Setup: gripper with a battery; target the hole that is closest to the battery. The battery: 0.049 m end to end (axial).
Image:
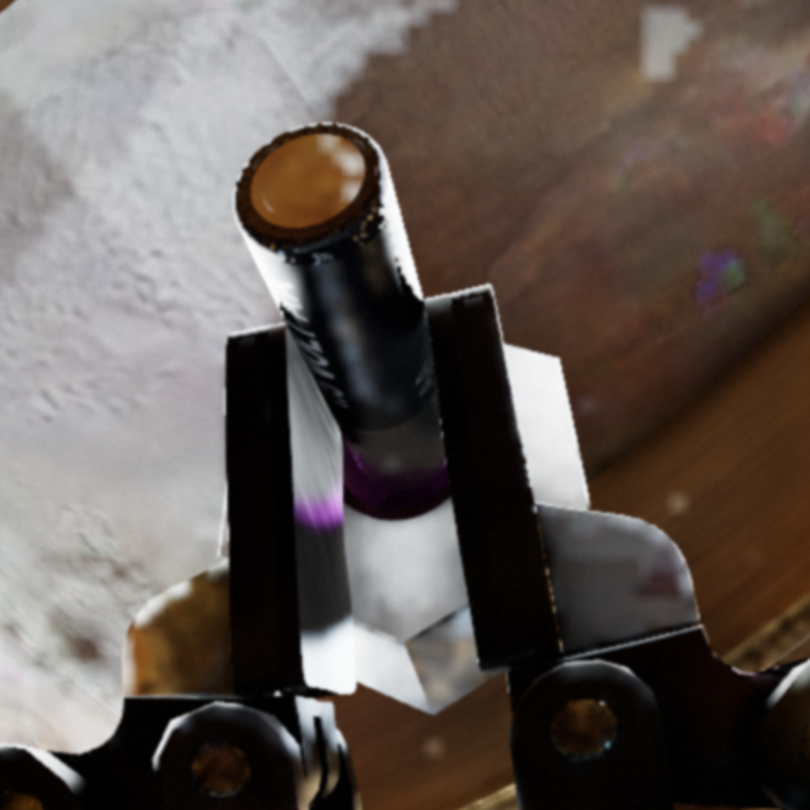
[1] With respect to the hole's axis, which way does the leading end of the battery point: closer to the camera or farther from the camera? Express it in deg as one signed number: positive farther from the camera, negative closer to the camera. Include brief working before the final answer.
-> Leading end at [406, 442]
30 mm back along its center line: [366, 313]
If it were straight, that would be at [365, 275]
The difference has a component of 34.2 px closer to the camera
At about 6.93 px/mm, that's 34.2 / 6.93 = 4.9 mm
Its tail end leans asin(4.9 / 30) = 9° that way, so its leading end points farther from the camera
Answer: 9
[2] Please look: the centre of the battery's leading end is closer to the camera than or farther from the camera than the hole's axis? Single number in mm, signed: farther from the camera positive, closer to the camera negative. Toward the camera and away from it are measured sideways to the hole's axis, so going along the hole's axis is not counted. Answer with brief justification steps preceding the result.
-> Leading end at [406, 442], hole at [398, 456]
Gap along the axis ≈ 1.5 mm
Pushed straight in, it lands at [408, 448]
Its miss has a component of 4.4 px farther from the camera
Scale that way ≈ 6.29 px/mm
Offset = 4.4 / 6.29 = 0.7 mm
Answer: 0.7
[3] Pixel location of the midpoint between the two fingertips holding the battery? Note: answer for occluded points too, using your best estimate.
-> [376, 349]
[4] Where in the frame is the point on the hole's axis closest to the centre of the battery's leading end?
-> [396, 449]
